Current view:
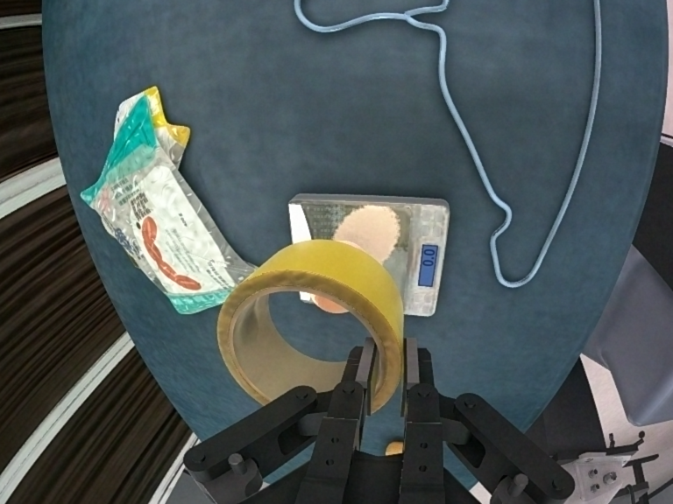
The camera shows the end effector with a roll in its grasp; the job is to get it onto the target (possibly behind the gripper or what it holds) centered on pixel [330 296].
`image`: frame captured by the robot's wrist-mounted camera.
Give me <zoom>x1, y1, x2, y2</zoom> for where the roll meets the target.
<zoom>190, 200, 410, 420</zoom>
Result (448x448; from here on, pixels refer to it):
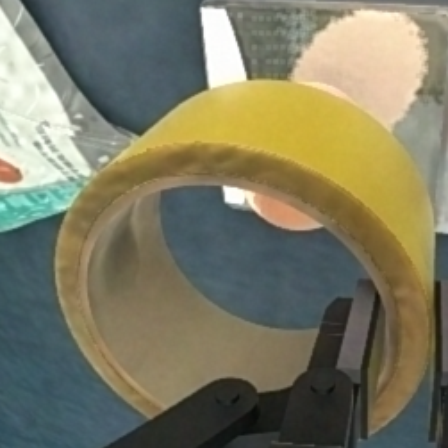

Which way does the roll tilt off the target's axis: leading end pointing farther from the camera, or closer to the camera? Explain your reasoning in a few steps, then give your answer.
Leading end at (275, 230)
50 mm back along its center line: (231, 322)
If it were straight, that would be at (221, 348)
The difference has a component of 23.1 px closer to the camera
At about 2.1 px/mm, that's 23.1 / 2.1 = 11.0 mm
Its back end leans asin(11.0 / 50) = 13° that way, so its leading end points farther from the camera
So: farther

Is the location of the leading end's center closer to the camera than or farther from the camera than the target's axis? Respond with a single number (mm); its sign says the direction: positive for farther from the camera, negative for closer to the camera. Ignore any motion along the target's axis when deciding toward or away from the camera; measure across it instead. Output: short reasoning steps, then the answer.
Leading end at (275, 230), target at (286, 195)
Gap along the axis ≈ 15.0 mm
Pushed straight on, it lands at (288, 202)
Its miss has a component of 5.5 px farther from the camera
Scale that way ≈ 2.17 px/mm
Offset = 5.5 / 2.17 = 2.5 mm
So: 2.5

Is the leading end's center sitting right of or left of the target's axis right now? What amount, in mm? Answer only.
right, 1.8 mm

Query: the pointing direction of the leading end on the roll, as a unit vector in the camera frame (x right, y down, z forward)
[0.20, -0.31, 0.93]

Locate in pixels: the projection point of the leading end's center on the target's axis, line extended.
(273, 223)
